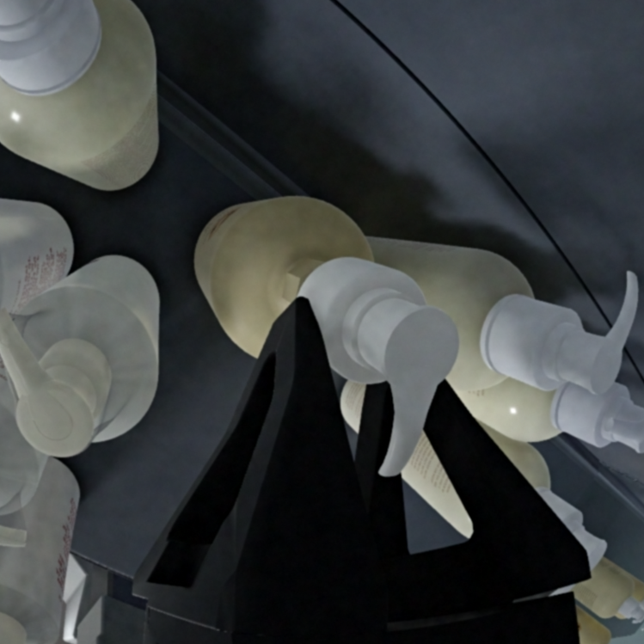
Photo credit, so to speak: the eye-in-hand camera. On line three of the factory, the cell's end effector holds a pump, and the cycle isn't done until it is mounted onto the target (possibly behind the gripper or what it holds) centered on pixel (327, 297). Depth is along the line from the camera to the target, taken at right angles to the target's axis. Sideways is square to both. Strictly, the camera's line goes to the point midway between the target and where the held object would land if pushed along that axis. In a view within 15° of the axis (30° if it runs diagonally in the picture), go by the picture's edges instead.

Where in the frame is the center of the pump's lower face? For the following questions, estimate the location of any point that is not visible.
(345, 310)
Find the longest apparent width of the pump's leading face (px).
106 px
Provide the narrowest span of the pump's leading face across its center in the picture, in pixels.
95 px
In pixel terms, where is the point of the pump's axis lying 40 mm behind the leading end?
(424, 352)
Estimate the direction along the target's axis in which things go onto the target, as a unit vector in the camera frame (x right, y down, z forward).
[-0.38, -0.13, 0.92]
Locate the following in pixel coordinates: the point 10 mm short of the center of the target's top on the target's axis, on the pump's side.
(339, 302)
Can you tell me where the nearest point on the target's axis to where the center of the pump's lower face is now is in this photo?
(363, 314)
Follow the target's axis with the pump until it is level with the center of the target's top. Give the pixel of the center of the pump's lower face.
(312, 293)
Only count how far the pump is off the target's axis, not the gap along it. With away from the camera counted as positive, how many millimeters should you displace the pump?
5.7 mm
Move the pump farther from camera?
Yes
